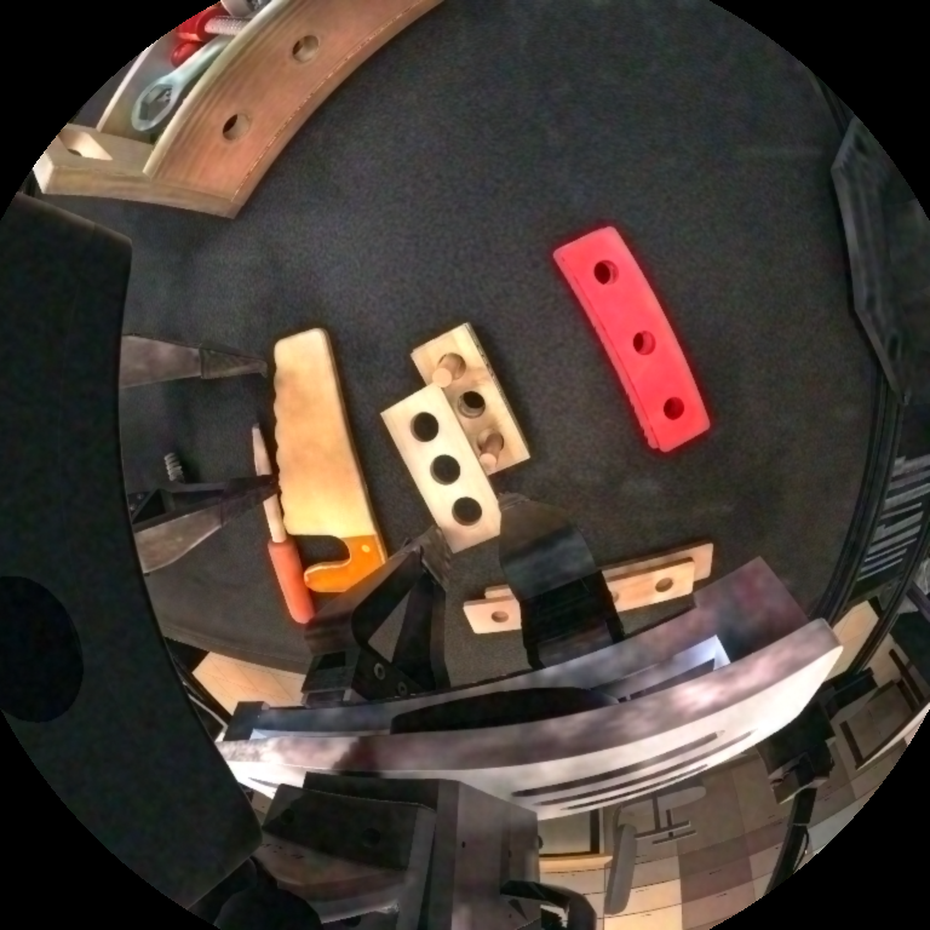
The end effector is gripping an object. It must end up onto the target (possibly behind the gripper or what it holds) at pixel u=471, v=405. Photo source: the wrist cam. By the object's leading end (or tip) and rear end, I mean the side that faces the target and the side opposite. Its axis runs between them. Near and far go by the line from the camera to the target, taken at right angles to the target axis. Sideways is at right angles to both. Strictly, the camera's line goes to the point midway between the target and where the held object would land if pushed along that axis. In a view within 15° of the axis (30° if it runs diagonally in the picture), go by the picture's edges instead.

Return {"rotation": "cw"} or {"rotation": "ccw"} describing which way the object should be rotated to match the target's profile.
{"rotation": "cw"}

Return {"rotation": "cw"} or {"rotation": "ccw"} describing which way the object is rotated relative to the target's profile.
{"rotation": "ccw"}

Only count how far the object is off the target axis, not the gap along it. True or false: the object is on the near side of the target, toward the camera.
False

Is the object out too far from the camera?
Yes

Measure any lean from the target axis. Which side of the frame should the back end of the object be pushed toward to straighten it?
Right

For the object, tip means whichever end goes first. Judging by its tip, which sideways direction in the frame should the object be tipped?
Left

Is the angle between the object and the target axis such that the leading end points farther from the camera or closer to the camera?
farther

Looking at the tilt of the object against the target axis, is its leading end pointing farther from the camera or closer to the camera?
farther

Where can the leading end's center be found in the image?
(447, 468)

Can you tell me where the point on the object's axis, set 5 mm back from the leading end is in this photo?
(445, 471)

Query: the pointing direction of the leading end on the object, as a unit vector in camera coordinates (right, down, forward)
[0.18, -0.19, 0.97]

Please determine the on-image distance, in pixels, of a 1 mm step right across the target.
2.2

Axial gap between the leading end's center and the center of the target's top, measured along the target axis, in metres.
0.021 m

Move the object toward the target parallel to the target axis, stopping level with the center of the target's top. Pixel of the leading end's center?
(456, 451)
